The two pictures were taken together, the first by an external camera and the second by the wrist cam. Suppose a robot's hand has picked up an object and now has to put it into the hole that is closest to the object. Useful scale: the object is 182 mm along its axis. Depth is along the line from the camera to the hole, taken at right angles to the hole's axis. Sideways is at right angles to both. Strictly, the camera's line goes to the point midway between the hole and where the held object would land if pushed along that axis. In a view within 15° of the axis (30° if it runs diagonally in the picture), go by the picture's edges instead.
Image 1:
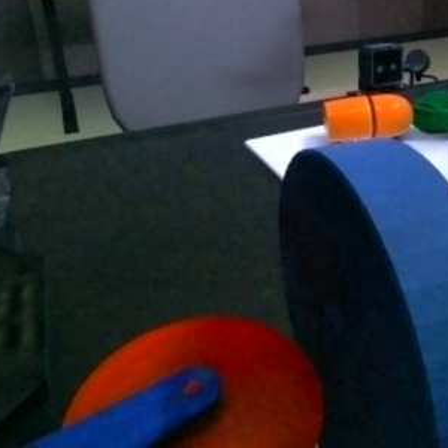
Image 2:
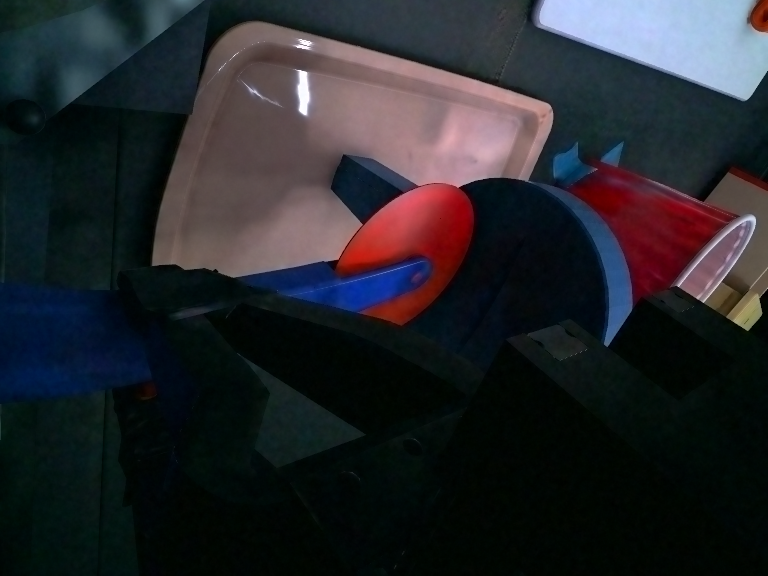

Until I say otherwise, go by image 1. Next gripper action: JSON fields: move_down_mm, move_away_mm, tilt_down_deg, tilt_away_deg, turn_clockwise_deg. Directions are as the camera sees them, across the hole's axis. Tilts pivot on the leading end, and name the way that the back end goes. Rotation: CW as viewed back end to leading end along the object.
{"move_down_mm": -4.4, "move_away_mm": -17.4, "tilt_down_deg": -6, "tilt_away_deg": 4, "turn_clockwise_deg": 0}
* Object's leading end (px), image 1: (308, 360)
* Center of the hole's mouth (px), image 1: (333, 333)
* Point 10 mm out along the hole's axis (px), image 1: (292, 344)
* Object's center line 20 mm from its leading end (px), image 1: (235, 390)
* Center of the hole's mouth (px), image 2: (487, 300)
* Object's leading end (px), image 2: (464, 255)
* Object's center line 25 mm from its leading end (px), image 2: (415, 263)
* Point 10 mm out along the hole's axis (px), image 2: (471, 302)
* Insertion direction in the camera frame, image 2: [0.69, -0.05, 0.72]
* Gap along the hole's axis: 3.2 mm
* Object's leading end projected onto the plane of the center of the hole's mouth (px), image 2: (469, 255)
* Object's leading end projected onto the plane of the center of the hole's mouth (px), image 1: (320, 356)
